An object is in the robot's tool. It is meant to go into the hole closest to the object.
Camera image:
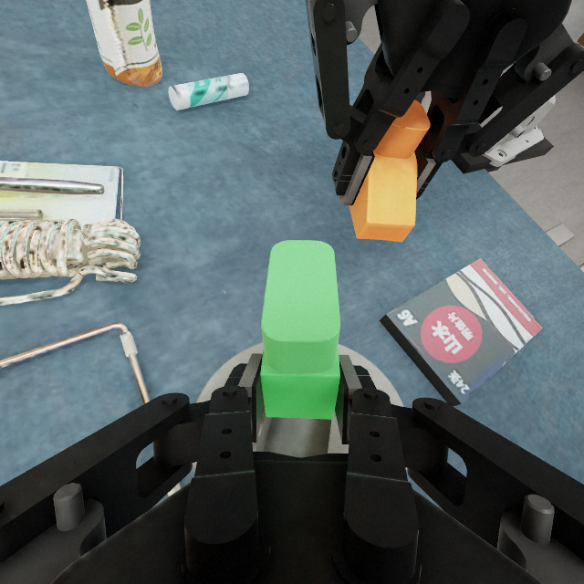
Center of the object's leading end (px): (300, 361)
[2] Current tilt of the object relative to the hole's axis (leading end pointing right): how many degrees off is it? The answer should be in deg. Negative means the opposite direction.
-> 0
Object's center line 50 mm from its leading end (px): (302, 292)
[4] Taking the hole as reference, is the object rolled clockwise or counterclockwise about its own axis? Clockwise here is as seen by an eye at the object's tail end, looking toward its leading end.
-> Counterclockwise
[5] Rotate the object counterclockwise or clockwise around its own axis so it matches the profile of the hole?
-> Clockwise
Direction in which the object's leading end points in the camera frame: [0.00, 0.72, 0.69]
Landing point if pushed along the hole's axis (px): (300, 393)
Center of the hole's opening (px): (299, 414)
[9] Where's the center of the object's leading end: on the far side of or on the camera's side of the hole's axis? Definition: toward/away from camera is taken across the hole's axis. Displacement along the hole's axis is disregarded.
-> Far side
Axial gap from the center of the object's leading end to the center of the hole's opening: 29.0 mm
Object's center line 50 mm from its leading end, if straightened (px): (302, 286)
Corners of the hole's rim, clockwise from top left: (280, 361), (337, 370), (324, 485), (249, 470)
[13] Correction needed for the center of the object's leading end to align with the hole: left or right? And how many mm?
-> Left, 0.4 mm
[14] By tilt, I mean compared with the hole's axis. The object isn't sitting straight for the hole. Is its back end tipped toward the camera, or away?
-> Toward
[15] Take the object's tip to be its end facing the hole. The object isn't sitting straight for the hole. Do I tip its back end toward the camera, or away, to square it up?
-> Away
